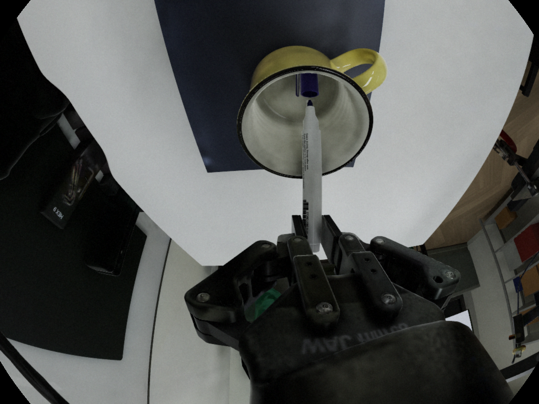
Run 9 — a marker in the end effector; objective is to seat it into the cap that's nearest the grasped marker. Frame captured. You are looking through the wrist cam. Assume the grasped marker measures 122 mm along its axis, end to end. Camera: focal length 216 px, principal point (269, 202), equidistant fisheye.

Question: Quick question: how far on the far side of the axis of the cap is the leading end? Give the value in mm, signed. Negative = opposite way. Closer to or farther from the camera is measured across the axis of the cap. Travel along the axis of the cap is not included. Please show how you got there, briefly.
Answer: Leading end at (309, 99), cap at (309, 94)
Gap along the axis ≈ 6.1 mm
Pushed straight in, it lands at (309, 93)
Its miss has a component of 0.9 px toward the camera
Scale that way ≈ 0.46 px/mm
Offset = 0.9 / 0.46 = 2.0 mm
=> -2.0
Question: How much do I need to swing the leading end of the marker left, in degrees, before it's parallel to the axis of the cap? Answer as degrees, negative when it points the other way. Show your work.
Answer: Leading end at (309, 99)
50 mm back along its center line: (311, 157)
If it were straight, that would be at (310, 158)
The difference has a component of 1.2 px right
At about 1.27 px/mm, that's 1.2 / 1.27 = 0.9 mm
Its back end leans asin(0.9 / 50) = 1° that way, so its leading end points left
=> -1
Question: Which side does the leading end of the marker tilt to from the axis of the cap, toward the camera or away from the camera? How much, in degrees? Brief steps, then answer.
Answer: If it were straight, the marker would be seen about 68° from end-on
It's seen about 62° from end-on
Its back end leans 68 - 62 = 6° toward the camera, so its leading end points away from the camera
=> away, 6°
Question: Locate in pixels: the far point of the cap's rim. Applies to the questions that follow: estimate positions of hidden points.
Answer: (309, 97)
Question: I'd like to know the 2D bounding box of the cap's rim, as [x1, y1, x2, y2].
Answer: [302, 91, 317, 97]
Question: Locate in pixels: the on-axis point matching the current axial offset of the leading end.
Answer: (310, 100)
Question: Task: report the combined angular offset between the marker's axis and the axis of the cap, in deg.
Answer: 6°
